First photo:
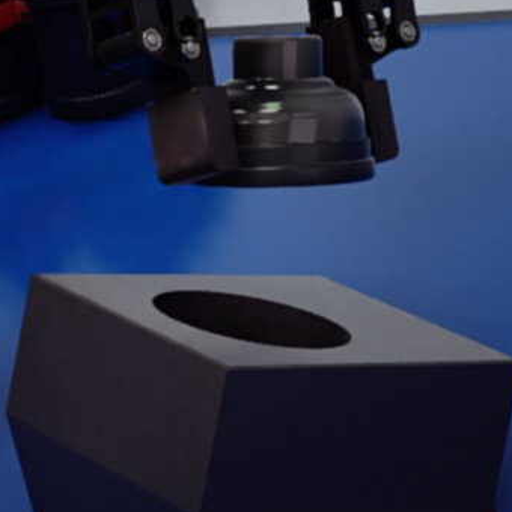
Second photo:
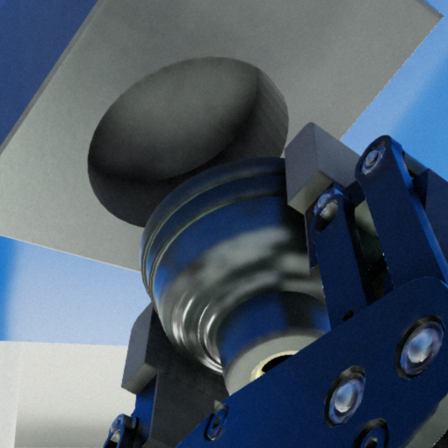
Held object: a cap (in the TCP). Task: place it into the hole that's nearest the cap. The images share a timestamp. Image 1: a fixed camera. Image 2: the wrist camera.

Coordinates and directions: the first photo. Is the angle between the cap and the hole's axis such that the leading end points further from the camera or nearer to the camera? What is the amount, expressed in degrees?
Nearer, 6°

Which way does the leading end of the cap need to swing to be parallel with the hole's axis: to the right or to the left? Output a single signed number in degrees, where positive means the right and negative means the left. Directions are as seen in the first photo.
-12

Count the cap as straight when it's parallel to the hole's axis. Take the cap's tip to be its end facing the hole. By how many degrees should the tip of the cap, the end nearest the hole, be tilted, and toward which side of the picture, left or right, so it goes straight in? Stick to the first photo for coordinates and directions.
12° to the left

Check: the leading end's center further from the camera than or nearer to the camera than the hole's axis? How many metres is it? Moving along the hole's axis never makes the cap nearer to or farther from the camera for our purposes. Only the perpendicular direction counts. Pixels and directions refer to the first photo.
Further, 0.0007 m

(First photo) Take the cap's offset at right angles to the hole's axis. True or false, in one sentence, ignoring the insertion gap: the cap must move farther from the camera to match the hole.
False, it must not move farther from the camera.

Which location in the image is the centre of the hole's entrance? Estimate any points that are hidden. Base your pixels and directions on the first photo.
(252, 318)

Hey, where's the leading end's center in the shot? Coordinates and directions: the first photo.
(280, 180)

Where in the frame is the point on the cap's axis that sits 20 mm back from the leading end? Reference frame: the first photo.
(278, 88)

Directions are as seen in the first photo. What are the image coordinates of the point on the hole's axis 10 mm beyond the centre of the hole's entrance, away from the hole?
(260, 274)

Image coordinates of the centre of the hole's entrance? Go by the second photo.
(192, 149)

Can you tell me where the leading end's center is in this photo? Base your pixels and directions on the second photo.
(251, 245)

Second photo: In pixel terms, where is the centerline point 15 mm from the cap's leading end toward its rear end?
(266, 302)

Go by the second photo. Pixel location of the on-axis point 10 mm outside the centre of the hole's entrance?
(209, 178)

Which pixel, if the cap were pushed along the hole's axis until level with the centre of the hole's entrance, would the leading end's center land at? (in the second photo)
(193, 146)

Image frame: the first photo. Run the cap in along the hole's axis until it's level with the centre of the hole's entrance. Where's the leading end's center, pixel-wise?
(253, 318)

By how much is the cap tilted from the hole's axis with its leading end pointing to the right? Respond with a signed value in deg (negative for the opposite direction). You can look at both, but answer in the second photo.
11

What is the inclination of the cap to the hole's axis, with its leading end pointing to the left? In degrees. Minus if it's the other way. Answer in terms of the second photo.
-11

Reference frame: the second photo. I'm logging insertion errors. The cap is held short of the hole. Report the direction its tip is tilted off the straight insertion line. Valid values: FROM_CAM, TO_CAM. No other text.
FROM_CAM

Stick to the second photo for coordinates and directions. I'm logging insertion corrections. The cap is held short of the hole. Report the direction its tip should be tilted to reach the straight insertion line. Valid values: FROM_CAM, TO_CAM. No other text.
TO_CAM
